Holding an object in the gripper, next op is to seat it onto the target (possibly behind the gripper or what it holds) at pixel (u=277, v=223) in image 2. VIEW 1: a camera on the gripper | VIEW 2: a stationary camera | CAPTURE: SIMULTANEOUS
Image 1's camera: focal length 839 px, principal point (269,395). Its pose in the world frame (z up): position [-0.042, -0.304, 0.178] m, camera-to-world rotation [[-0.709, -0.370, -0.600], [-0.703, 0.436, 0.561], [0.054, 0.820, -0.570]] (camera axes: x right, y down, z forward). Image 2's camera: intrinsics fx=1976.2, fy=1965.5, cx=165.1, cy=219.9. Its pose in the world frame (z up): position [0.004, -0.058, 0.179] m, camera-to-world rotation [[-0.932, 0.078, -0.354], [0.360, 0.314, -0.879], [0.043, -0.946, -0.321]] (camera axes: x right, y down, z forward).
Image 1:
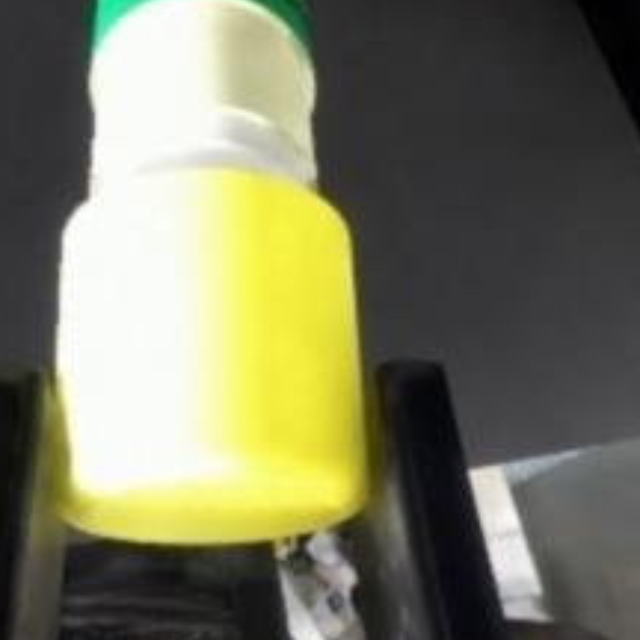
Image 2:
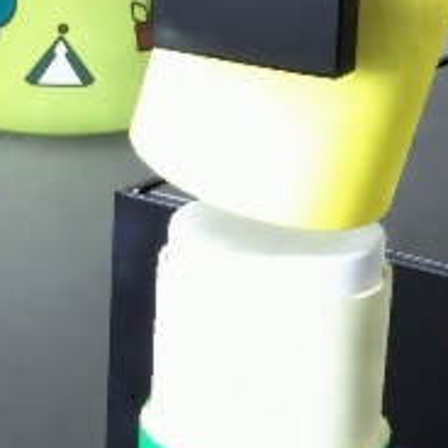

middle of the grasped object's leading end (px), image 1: (208,252)
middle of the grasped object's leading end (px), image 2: (260,165)
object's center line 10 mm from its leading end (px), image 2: (284,87)
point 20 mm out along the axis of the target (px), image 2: (288,53)
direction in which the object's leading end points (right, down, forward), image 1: [-0.04, -0.93, 0.36]
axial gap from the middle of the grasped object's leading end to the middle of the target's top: 6.3 mm
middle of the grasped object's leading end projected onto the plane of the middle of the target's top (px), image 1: (207,212)
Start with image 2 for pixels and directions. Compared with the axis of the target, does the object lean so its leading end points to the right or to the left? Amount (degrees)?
left, 13°
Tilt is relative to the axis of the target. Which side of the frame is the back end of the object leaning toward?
Right
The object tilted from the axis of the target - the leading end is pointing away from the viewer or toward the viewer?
away
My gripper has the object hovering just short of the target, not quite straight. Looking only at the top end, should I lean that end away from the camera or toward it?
Away from the camera.
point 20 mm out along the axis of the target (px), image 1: (207,368)
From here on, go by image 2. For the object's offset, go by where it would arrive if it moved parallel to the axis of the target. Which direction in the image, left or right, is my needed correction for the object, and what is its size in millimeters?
Right, 2.4 mm
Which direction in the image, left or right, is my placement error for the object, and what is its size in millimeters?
Left, 2.4 mm
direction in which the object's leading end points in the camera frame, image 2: [-0.25, 0.87, 0.41]
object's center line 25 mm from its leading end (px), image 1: (211,474)
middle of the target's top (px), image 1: (205,230)
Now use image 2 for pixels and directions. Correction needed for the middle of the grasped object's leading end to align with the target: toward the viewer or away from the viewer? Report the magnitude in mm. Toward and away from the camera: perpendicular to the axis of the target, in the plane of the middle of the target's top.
toward, 1.3 mm
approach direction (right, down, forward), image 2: [-0.04, 0.95, 0.32]
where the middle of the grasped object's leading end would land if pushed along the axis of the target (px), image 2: (257,218)
